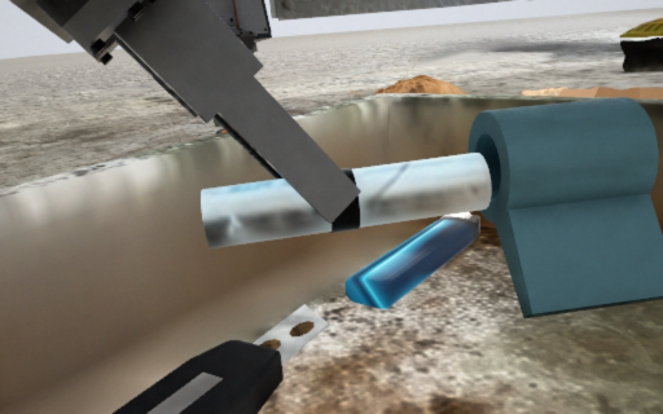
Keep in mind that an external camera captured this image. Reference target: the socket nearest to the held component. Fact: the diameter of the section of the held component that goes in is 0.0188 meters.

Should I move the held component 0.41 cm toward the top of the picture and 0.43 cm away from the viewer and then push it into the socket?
Not yet. That move goes the wrong way. Shift the held component 0.41 cm toward the top of the picture and 0.43 cm toward the viewer. Then guide it straight in.

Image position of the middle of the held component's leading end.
[481, 180]

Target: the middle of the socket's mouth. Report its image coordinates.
[487, 167]

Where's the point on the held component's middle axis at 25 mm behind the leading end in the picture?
[406, 191]

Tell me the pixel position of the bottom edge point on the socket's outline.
[490, 201]

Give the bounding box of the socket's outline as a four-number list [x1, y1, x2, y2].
[474, 133, 500, 201]

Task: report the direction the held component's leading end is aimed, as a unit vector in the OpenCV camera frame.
[0.99, -0.14, 0.09]

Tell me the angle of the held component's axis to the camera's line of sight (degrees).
70.8

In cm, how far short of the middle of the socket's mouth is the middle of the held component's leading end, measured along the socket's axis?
0.09 cm

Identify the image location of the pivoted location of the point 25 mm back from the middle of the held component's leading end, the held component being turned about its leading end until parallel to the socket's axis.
[406, 189]

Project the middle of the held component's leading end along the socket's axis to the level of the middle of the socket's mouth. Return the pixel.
[483, 180]
